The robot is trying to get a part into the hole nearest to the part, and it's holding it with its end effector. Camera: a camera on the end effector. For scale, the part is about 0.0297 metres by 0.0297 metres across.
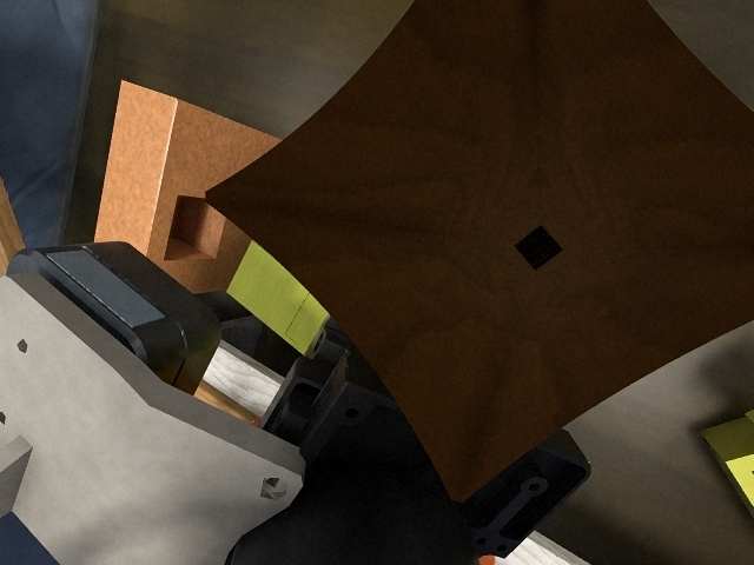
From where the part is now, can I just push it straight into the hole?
No. Tilt the part's tail end 11° up in the image and 8° towards the camera, pivoting on its leading end. Move the part 2.5 mm up in the image and 18.5 mm towards the camera. Then guide it straight in.

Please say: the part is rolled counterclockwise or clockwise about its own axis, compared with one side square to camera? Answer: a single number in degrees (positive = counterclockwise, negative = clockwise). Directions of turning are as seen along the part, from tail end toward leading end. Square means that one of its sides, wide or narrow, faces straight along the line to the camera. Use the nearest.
27
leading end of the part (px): (258, 264)
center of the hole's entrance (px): (198, 229)
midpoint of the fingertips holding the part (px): (354, 342)
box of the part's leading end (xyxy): [226, 238, 287, 291]
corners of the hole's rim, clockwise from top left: (177, 194), (229, 201), (215, 258), (163, 260)
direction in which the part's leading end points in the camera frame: [-0.79, -0.58, 0.21]
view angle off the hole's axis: 46°
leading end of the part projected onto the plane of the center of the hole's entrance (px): (220, 245)
